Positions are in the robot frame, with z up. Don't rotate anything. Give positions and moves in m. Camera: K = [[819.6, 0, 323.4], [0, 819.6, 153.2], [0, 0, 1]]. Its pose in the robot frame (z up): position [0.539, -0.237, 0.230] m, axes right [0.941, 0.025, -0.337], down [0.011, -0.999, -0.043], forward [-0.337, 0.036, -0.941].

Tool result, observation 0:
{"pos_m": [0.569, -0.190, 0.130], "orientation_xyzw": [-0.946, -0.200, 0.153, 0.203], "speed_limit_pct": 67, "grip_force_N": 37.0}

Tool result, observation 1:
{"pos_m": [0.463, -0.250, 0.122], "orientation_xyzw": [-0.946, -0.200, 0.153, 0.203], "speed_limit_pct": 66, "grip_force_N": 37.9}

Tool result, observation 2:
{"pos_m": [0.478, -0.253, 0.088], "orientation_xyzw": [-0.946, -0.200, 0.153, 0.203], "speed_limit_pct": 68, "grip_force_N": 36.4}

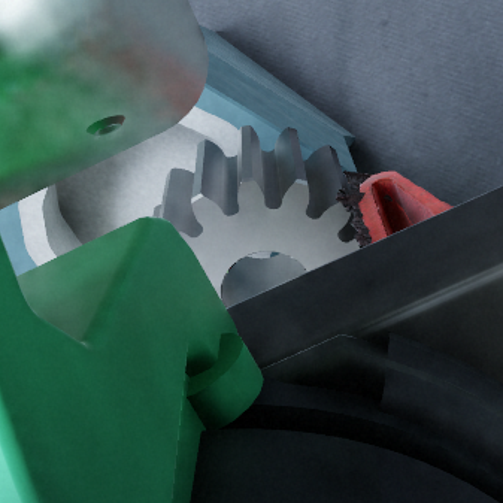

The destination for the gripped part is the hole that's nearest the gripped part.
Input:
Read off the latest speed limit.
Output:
68%

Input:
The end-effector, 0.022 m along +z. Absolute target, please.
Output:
[0.478, -0.253, 0.110]
